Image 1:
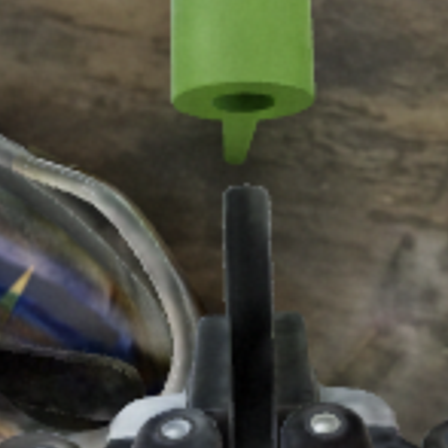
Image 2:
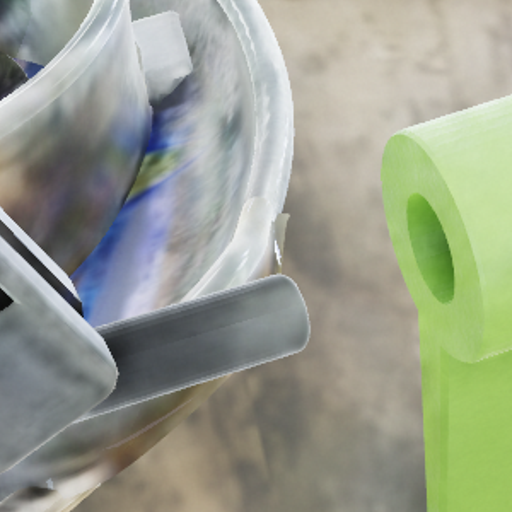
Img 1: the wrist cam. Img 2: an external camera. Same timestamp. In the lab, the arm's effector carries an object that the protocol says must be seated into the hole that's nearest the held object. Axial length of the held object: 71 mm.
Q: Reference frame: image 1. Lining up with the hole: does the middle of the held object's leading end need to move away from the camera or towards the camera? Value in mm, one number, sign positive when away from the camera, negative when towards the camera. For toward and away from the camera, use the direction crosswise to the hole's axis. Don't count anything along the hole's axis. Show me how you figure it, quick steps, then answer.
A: Image 1: leading end at (245, 188), hole at (243, 102)
Image 2: leading end at (299, 309), hole at (430, 249)
Let g be the gap along the axis, d the offset away from image 1's camera, and s the offset to the right in image 1
s ≈ 0.0 mm
In image 1 it looks 18.6 mm out along the axis: 0.96 g + 0.28 d = 18.6
In image 2 it looks 2.0 mm across the axis (down is positive): 0.74 d + 0.68 s = 2.0
Solving: g = 18.6 mm, d = 2.7 mm
Final answer: -2.7
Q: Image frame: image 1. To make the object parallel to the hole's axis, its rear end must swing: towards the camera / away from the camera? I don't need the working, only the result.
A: Away
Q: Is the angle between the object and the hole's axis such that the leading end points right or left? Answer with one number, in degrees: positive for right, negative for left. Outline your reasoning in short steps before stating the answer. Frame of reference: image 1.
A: Leading end at (245, 188)
50 mm back along its center line: (252, 434)
If it were straight, that would be at (252, 432)
The difference has a component of 0.6 px right
At about 4.98 px/mm, that's 0.6 / 4.98 = 0.1 mm
Its rear end leans asin(0.1 / 50) = 0° that way
Final answer: 0
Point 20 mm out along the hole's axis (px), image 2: (287, 296)
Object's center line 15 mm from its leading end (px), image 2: (189, 343)
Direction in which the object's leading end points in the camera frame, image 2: [0.93, -0.29, 0.23]
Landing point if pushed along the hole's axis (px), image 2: (431, 265)
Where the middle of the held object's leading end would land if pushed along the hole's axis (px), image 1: (243, 106)
